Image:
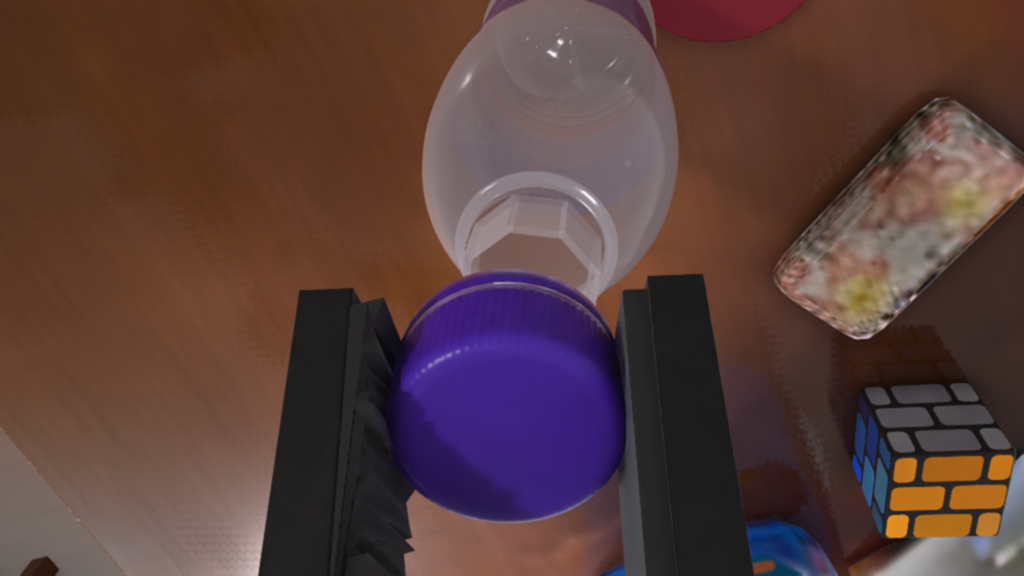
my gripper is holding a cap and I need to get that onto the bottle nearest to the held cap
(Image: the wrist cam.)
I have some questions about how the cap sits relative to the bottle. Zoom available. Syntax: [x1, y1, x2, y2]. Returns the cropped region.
[220, 80, 680, 540]
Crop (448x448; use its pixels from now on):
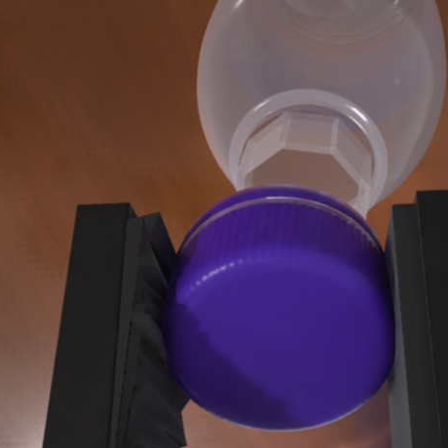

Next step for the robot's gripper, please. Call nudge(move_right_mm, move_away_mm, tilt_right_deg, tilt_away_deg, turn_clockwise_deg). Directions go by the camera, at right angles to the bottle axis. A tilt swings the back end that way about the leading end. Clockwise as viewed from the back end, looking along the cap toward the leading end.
nudge(1.4, 3.7, -5, 0, 0)
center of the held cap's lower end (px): (280, 274)
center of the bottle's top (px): (301, 203)
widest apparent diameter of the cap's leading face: 210 px
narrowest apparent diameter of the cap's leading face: 172 px
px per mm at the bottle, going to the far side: 5.0
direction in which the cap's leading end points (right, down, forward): [0.00, -0.50, 0.87]
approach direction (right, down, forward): [0.10, -0.49, 0.87]
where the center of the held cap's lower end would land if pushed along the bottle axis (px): (296, 184)
